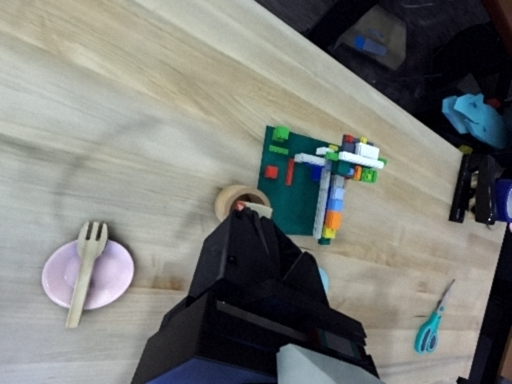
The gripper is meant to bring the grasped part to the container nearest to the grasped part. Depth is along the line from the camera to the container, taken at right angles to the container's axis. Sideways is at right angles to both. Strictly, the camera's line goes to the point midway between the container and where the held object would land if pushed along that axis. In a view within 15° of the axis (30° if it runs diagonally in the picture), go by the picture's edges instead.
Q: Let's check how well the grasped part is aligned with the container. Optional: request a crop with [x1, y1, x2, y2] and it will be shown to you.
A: [180, 150, 280, 250]
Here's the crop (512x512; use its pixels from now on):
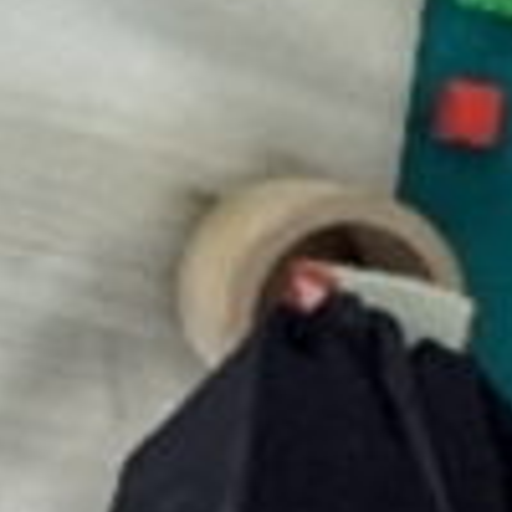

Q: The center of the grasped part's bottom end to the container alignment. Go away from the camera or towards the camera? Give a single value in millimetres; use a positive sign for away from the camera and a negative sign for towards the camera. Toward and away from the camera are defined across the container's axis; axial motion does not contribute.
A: 0

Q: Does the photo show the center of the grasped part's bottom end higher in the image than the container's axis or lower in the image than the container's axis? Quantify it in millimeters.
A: lower, 3 mm

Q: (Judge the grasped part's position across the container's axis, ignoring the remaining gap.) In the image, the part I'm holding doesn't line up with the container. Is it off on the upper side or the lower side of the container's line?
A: lower

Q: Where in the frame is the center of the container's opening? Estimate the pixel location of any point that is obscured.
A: [350, 321]

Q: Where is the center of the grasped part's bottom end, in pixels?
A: [345, 333]

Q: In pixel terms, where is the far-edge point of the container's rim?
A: [428, 365]

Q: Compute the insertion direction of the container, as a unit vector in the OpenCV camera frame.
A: [-0.36, -0.08, 0.93]

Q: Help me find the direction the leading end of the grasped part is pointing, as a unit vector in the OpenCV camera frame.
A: [-0.37, -0.08, 0.93]

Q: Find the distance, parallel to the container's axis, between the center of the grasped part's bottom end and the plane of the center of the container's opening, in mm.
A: Hard to tell at this size: about 0 to 21 mm. A closer look would settle it.

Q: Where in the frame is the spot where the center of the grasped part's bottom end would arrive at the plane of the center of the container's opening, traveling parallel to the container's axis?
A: [342, 332]

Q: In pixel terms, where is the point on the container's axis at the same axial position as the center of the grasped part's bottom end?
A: [352, 322]
